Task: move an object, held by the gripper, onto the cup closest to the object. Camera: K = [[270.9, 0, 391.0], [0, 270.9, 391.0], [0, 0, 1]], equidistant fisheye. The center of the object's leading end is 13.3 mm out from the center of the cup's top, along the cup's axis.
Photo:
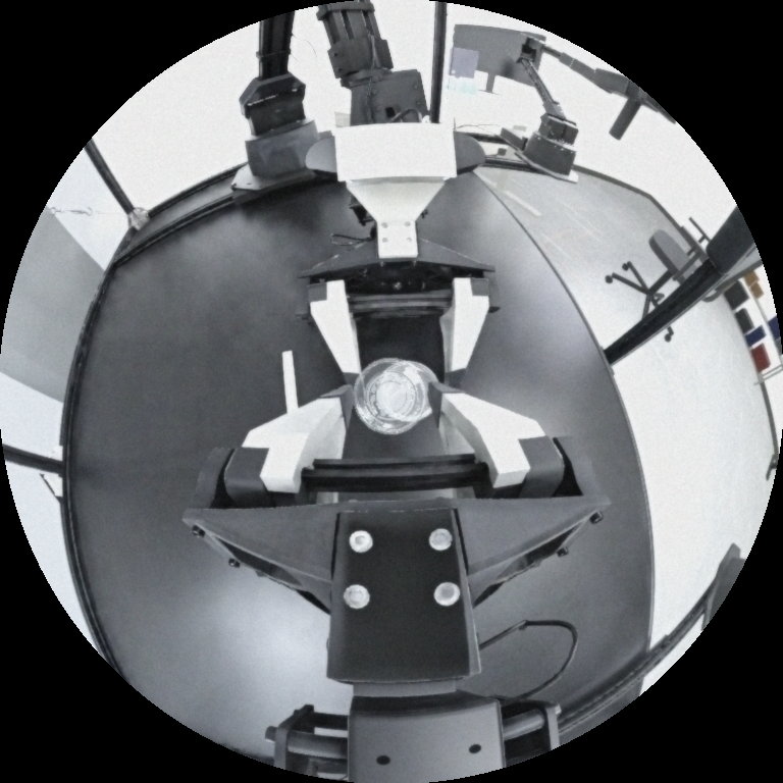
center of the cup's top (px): (408, 389)
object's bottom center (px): (390, 396)
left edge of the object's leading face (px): (352, 393)
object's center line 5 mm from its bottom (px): (390, 396)
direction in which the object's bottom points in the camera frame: [0.00, -0.03, 1.00]
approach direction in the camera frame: [0.00, 0.33, 0.95]
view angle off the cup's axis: 19.7 degrees
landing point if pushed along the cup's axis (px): (390, 402)

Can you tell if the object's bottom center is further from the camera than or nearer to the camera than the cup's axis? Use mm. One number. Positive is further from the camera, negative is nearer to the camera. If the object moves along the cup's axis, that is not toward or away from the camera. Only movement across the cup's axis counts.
-10

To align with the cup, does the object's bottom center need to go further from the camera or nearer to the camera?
further

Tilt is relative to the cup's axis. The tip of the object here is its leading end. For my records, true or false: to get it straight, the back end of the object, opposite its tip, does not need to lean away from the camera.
False

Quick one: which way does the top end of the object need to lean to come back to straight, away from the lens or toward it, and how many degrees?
Away from the lens, 20.8°
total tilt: 20.9 degrees
